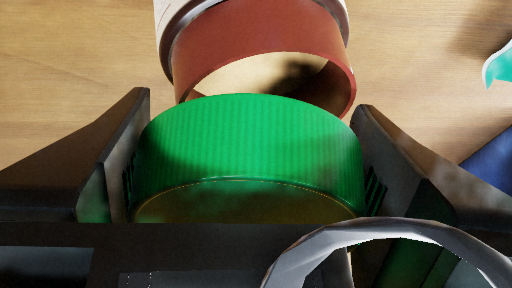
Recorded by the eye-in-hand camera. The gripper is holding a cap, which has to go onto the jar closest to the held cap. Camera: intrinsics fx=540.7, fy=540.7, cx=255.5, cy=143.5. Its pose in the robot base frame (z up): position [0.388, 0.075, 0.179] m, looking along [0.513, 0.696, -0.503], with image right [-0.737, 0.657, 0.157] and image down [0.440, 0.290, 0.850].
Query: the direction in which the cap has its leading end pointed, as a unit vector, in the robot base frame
[-0.12, 0.15, -0.98]
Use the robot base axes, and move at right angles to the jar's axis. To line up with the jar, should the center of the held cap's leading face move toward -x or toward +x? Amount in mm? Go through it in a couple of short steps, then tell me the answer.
Move to the right ≈ 8.6 mm, along [-0.81, 0.59, 0.00]
Move away from the viewer ≈ 1.8 mm, along [0.59, 0.81, 0.00]
x: 8.6 × -0.81 + 1.8 × 0.59 = -5.9 mm
So: 5.9 mm -x
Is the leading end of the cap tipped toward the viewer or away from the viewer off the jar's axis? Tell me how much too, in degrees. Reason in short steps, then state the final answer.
If it were straight, the cap would be seen about 61° from end-on
It's seen about 59° from end-on
Its tail end leans 61 - 59 = 2° toward the viewer, so its leading end points away from the viewer
So: 2° away
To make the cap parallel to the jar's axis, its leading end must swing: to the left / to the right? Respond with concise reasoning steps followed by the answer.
Leading end at (249, 160)
20 mm back along its center line: (247, 220)
If it were straight, that would be at (260, 220)
The difference has a component of 12.5 px to the left
At about 3.49 px/mm, that's 12.5 / 3.49 = 3.6 mm
Its tail end leans asin(3.6 / 20) = 10° that way, so its leading end points to the right
So: left
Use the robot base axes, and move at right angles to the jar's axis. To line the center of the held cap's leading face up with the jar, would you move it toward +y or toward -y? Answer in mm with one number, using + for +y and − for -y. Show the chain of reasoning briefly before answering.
Move to the right ≈ 8.6 mm, along [-0.81, 0.59, 0.00]
Move away from the viewer ≈ 1.8 mm, along [0.59, 0.81, 0.00]
y: 8.6 × 0.59 + 1.8 × 0.81 = 6.5 mm
So: 6.5
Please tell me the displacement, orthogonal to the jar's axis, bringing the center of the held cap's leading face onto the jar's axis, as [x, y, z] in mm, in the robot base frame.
[-5.9, 6.5, 0.0]
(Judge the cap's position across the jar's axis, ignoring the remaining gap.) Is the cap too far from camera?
No
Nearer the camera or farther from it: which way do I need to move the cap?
Farther from it.
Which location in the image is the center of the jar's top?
(267, 108)
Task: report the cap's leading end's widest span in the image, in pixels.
224
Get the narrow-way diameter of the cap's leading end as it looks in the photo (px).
116
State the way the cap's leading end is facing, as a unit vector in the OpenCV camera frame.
[0.03, -0.84, 0.54]
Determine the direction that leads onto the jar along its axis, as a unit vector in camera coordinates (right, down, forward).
[-0.16, -0.85, 0.50]
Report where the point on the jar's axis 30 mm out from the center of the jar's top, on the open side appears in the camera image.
(284, 190)
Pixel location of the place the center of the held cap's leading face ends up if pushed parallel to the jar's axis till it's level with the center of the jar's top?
(240, 110)
